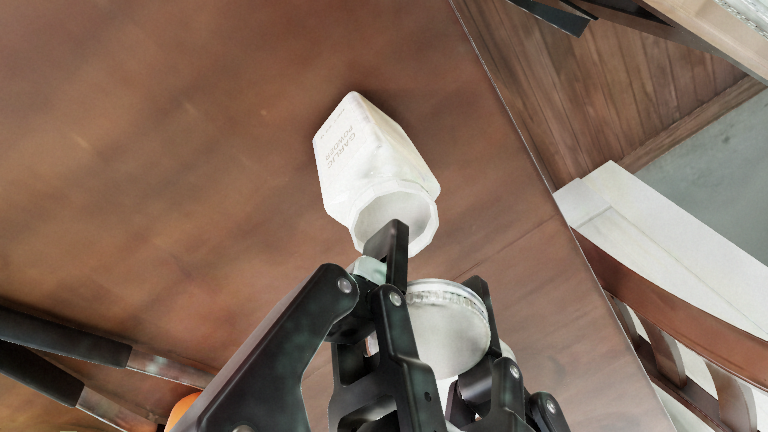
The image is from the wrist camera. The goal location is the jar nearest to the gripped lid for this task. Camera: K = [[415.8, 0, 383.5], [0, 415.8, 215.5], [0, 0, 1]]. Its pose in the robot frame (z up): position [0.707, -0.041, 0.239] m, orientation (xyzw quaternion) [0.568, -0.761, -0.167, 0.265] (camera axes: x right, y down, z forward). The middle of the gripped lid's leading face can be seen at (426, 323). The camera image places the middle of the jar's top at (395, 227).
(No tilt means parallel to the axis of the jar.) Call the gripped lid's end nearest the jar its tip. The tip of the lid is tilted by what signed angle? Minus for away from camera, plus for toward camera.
-5.7°
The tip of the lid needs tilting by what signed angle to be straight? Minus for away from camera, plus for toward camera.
+5.7°
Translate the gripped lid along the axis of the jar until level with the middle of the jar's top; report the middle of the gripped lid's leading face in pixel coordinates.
(400, 255)
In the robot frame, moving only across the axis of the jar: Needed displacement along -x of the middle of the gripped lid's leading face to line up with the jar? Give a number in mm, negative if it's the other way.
-16.0
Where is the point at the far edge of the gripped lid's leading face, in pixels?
(440, 360)
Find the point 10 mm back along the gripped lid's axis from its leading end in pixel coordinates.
(429, 345)
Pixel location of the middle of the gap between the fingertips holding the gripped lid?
(426, 258)
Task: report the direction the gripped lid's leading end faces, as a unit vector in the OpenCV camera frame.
[-0.01, -0.54, 0.84]
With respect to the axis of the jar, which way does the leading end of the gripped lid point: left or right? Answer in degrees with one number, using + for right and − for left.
+10.5
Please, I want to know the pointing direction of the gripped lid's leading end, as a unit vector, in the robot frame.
[-0.08, -0.19, -0.98]
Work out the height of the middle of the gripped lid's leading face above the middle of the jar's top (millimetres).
39.4
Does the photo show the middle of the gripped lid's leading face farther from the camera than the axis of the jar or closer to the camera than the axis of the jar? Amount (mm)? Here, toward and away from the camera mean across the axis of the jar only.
15.8 mm farther
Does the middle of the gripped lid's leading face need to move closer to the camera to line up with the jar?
yes
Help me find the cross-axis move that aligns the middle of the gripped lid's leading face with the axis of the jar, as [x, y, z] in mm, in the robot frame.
[16.0, -1.2, 0.0]
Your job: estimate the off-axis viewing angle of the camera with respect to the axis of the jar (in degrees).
38.6
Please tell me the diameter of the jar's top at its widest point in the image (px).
90
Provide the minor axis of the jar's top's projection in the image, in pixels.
71
